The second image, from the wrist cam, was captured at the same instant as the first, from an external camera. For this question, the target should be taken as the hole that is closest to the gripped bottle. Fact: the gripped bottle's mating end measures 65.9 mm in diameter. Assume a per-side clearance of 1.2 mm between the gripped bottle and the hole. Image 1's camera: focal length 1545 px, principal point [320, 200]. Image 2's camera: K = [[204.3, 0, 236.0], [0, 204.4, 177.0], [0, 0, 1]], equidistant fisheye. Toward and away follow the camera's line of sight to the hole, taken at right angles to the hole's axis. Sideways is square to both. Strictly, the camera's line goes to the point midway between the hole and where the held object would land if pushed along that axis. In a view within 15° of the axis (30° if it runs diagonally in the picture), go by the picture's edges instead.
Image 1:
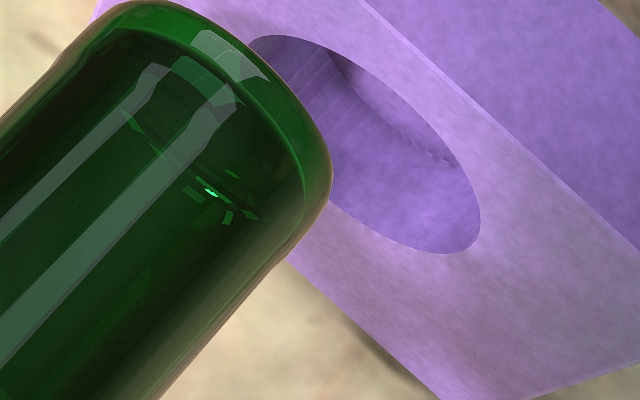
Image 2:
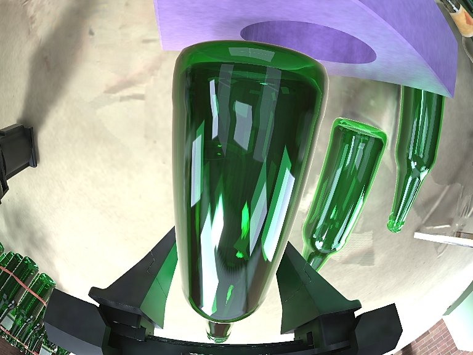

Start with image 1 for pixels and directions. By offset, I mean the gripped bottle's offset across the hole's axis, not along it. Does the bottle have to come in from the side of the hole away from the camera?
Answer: No

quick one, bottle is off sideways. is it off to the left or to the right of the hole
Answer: to the left
